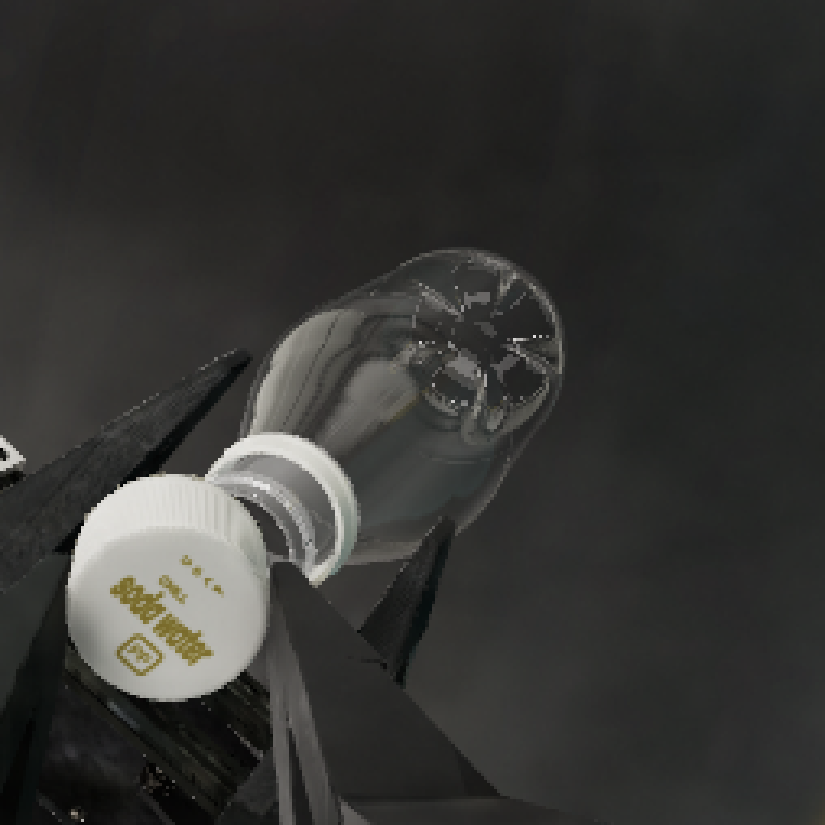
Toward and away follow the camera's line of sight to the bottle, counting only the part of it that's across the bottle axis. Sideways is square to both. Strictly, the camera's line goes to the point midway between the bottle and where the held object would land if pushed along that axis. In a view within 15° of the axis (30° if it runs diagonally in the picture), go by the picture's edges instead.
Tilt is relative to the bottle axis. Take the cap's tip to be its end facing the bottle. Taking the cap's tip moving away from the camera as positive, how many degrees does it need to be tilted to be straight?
-18°
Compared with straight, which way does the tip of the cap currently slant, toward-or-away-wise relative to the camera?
Away from the camera
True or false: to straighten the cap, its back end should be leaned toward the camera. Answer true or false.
false
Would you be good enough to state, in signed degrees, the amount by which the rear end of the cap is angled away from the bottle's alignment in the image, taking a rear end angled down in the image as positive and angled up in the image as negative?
+19°
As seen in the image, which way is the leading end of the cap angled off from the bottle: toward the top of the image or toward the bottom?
top
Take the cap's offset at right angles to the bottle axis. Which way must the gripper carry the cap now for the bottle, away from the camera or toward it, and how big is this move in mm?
Away from the camera, 5.7 mm.
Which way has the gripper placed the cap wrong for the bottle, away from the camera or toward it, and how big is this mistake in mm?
Toward the camera, 5.7 mm.
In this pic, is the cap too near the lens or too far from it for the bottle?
Too near
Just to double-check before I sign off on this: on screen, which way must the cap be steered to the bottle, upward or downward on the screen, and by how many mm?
Downward, 5.3 mm
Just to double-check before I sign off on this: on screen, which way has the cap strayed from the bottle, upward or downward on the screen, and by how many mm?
Upward, 5.3 mm
